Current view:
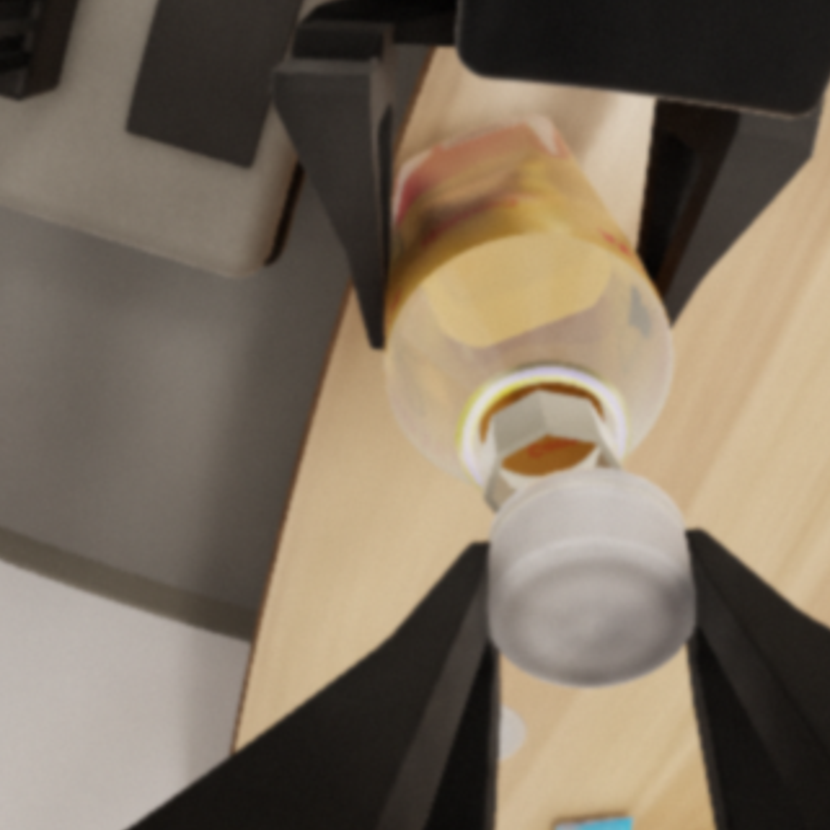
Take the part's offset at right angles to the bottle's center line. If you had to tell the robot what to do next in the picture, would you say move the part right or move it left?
I'd say move it left.

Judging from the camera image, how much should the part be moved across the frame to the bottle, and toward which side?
2.8 mm toward the left

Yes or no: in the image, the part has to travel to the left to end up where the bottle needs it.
Yes

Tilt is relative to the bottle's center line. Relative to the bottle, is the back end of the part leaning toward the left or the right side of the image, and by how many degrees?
Toward the left side, 7 degrees

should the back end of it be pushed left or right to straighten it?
right
